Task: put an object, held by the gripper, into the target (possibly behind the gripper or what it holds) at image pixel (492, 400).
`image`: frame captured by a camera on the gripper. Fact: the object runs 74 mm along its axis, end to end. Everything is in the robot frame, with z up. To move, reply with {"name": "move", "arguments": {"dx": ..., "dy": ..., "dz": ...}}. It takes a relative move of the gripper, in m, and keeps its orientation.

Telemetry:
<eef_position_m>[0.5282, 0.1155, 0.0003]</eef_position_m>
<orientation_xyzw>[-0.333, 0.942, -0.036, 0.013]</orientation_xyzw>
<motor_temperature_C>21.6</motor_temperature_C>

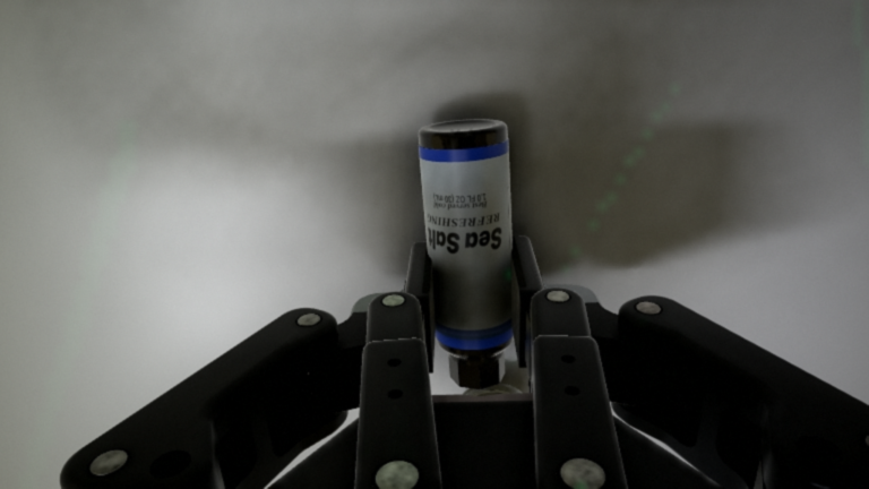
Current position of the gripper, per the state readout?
[0.5282, 0.1155, 0.0003]
